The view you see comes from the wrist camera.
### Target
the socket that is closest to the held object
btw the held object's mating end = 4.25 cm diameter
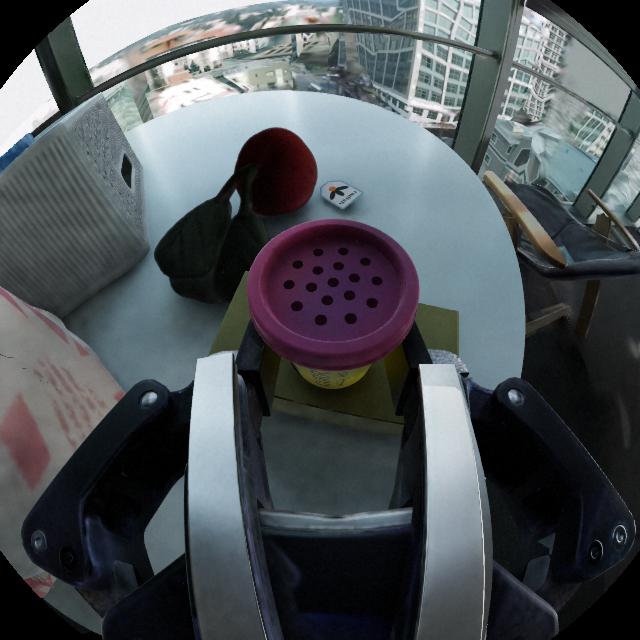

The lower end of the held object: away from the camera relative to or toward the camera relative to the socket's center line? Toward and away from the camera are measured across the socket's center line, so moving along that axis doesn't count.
Toward
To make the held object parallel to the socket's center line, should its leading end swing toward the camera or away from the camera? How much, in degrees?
Away, 1°
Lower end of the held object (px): (332, 350)
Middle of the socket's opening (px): (332, 340)
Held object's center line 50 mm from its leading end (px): (333, 284)
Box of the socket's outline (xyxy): [285, 301, 378, 386]
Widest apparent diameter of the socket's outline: 93 px
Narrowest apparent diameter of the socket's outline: 85 px
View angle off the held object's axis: 23°
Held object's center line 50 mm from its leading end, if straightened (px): (333, 285)
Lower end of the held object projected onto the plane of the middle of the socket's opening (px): (332, 350)
